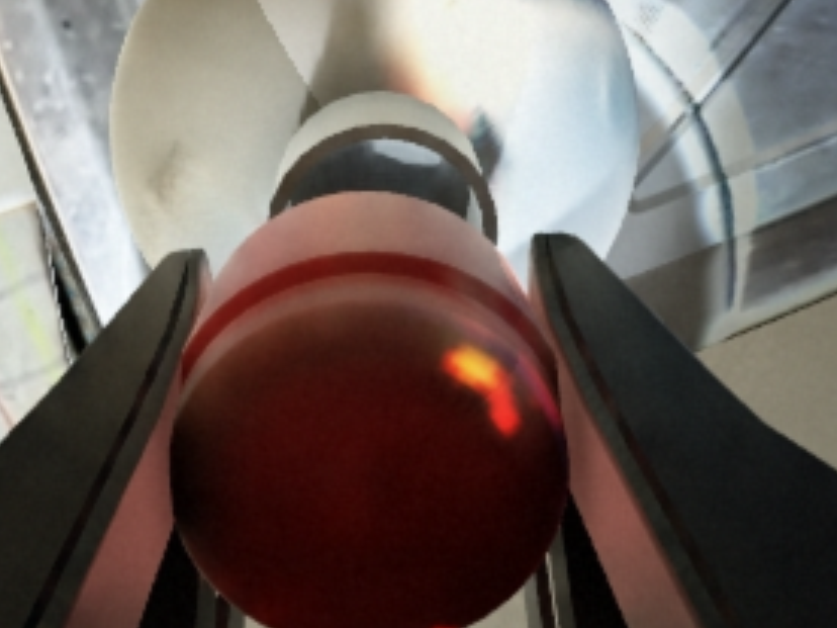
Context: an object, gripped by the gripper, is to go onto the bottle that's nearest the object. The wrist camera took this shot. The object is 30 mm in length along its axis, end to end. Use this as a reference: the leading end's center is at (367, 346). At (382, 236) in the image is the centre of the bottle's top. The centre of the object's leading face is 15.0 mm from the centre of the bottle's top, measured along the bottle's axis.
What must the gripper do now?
Swing the object's tail end 4 degrees to the far side, pivoting on its leading end. Move the object 1.8 mm right and 5.1 mm to the near side. Then guide it straight on.

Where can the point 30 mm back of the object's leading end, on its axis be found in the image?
(369, 501)

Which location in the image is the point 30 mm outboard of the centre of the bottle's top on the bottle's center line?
(390, 362)

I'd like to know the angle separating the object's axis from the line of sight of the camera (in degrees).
19 degrees

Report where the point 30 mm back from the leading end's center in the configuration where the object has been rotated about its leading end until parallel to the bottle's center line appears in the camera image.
(370, 531)

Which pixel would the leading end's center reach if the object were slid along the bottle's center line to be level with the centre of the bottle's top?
(365, 286)
